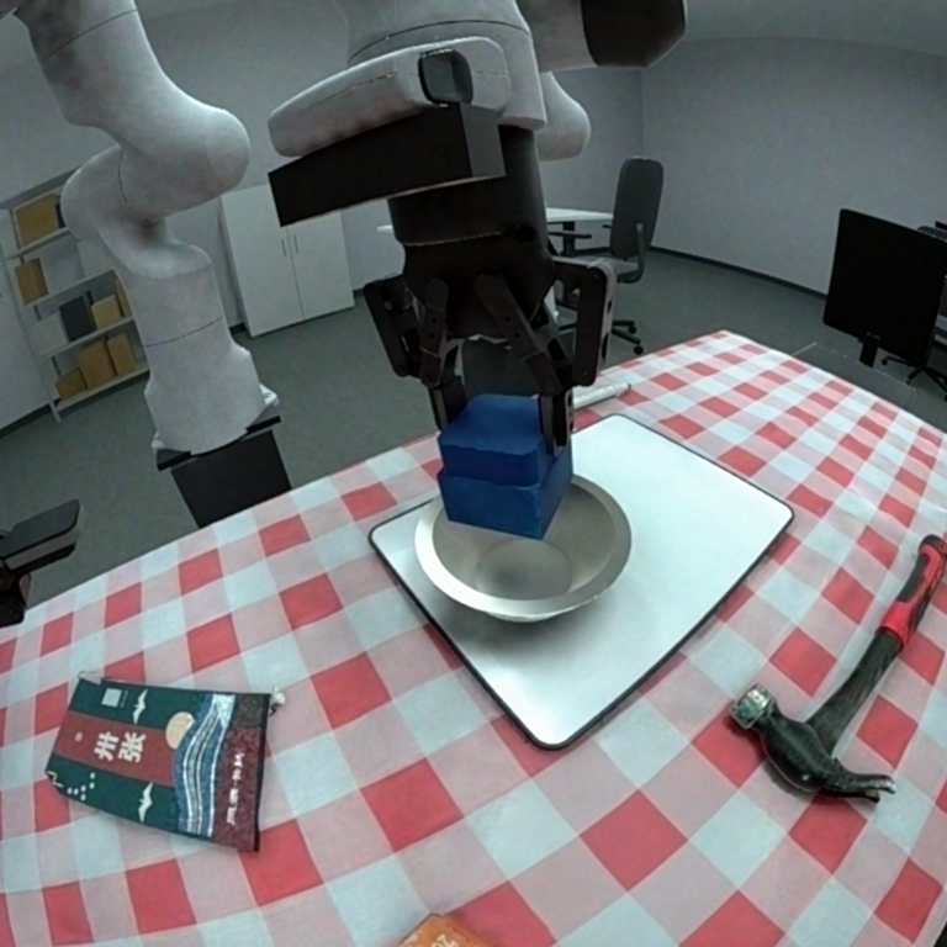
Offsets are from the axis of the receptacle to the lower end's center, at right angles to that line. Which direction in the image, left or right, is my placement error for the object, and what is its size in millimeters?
Left, 6.9 mm
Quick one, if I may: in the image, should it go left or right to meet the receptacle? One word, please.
right
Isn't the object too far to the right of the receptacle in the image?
No
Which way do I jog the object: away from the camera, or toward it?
toward
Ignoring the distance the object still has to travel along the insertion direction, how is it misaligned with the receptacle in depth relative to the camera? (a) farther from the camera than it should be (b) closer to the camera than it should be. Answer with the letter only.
a
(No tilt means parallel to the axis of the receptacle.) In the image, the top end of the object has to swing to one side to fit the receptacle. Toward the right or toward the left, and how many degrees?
Toward the right, 6°
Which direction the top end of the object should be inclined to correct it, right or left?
It should be inclined to the right.
